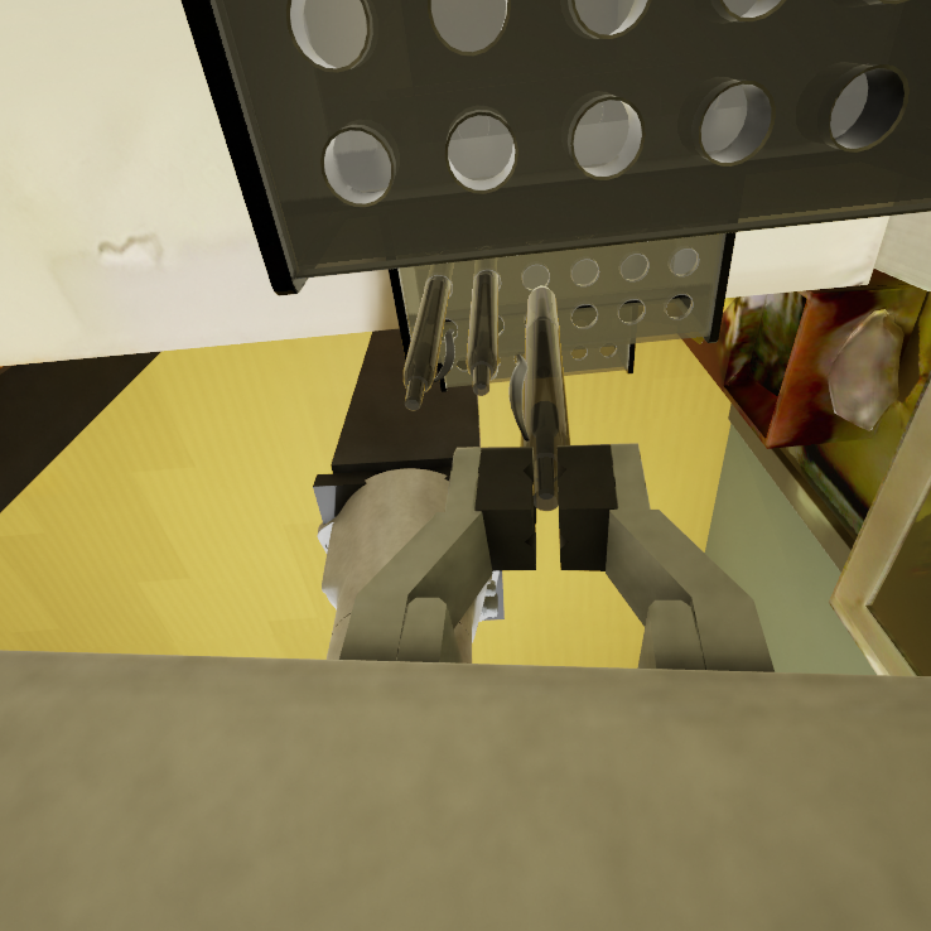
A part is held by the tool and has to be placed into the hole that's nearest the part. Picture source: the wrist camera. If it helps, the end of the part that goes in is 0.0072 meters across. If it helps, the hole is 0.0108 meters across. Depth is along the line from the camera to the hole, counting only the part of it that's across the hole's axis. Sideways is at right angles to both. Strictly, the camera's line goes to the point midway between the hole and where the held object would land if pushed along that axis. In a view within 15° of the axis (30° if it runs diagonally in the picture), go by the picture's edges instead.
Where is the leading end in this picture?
(541, 289)
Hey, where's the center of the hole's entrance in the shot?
(536, 278)
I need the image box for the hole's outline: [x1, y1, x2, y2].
[523, 265, 549, 291]
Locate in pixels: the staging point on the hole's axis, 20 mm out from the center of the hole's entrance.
(541, 295)
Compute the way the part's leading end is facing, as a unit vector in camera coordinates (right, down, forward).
[0.10, -0.51, 0.86]
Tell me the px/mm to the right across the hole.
2.4
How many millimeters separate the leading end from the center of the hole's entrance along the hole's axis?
16 mm
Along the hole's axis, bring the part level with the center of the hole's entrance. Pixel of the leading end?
(536, 276)
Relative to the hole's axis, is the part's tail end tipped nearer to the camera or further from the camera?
Nearer
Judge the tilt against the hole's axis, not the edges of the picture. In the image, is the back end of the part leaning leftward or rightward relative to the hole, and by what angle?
Leftward, 5°
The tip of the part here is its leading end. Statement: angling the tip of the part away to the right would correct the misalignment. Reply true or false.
false
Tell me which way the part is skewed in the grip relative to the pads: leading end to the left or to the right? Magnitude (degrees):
Left, 1°
